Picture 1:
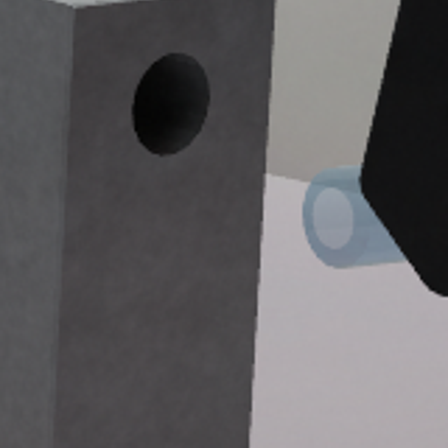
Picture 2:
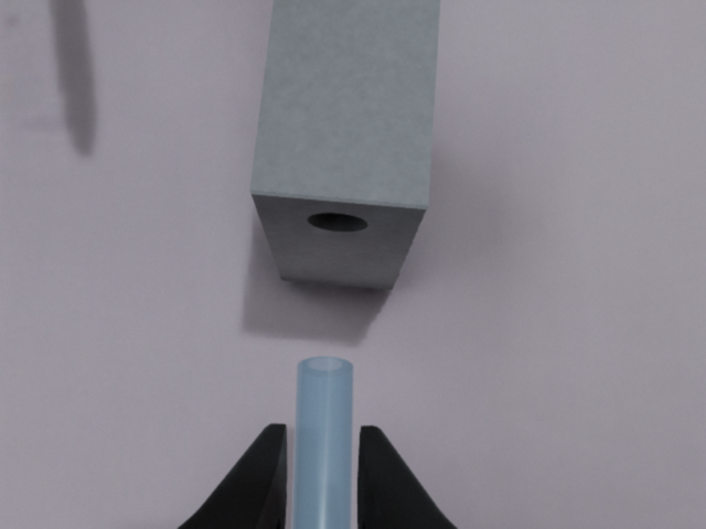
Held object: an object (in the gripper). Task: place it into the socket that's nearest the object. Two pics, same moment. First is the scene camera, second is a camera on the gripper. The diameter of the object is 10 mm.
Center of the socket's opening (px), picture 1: [171, 104]
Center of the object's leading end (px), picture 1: [333, 218]
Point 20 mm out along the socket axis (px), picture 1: [309, 143]
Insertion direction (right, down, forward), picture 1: [-0.66, -0.17, 0.73]
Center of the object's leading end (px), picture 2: [325, 364]
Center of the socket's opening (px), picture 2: [337, 222]
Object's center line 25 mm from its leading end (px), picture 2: [321, 514]
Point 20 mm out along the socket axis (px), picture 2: [327, 337]
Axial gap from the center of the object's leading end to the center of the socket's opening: 23.9 mm
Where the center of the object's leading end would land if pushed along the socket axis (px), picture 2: [337, 233]
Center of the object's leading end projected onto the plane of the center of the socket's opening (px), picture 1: [167, 169]

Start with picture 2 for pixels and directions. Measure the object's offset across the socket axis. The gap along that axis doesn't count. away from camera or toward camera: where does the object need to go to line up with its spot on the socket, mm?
toward camera, 6.7 mm

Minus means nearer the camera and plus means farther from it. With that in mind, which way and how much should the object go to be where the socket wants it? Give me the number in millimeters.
-6.7 mm

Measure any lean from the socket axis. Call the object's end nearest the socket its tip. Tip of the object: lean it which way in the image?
Right

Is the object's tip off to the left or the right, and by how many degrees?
The left, 4°

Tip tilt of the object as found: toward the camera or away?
As found, the tip is tilted 16° away from the camera.

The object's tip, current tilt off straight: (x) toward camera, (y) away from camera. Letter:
y

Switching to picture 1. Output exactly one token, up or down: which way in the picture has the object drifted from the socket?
down

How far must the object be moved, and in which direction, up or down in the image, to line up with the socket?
6.4 mm up
